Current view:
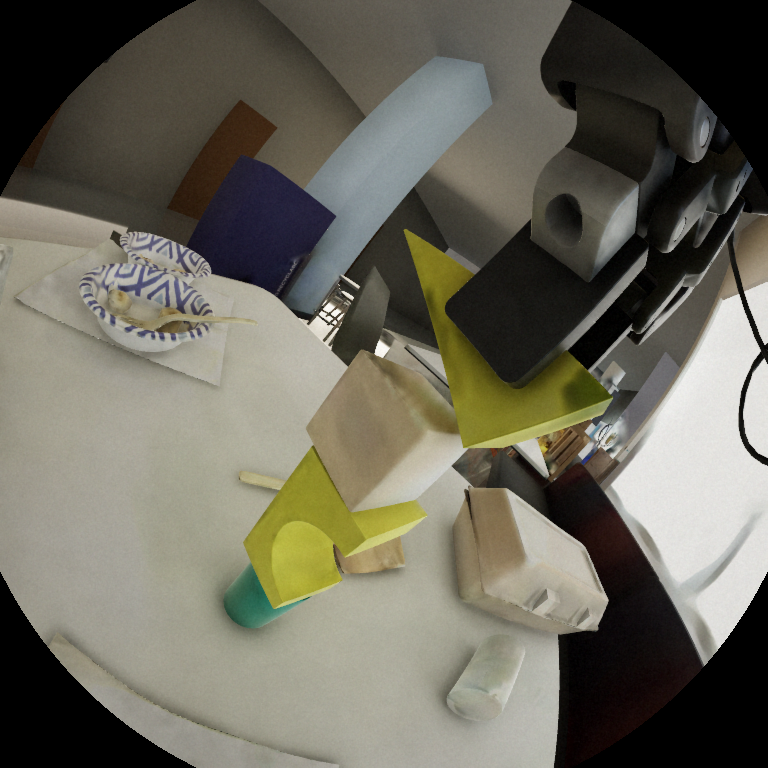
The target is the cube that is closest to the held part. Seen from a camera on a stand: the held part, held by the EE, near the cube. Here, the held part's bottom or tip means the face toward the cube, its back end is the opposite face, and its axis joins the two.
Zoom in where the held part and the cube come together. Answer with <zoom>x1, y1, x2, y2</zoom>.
<zoom>260, 210, 600, 550</zoom>
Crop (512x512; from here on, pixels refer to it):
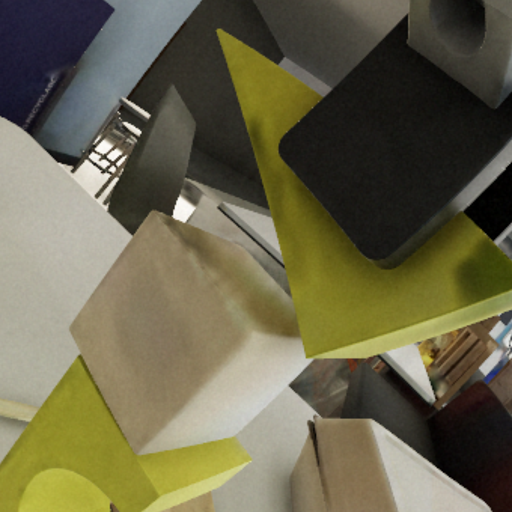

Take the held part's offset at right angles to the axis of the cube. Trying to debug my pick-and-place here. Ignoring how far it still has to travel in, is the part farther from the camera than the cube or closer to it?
Farther

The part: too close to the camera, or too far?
Too far

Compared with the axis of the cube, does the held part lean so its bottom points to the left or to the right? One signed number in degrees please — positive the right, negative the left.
-25

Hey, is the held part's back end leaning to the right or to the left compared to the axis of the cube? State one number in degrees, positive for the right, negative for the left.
+25

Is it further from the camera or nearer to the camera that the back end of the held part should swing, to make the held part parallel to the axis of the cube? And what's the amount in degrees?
16° further

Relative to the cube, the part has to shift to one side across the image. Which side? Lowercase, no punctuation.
right

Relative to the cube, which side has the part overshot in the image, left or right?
Left

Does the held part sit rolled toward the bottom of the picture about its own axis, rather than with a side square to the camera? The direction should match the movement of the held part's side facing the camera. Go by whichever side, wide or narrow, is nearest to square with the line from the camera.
no

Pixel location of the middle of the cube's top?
(247, 278)

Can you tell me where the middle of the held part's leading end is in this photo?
(295, 188)

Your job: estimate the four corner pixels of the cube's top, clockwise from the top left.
(149, 205), (242, 244), (333, 342), (256, 334)

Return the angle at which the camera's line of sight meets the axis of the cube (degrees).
76

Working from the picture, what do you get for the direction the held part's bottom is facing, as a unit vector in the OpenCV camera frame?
[-0.77, 0.34, 0.54]

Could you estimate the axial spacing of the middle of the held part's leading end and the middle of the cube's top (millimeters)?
16.6

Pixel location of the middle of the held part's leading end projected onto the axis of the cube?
(311, 202)
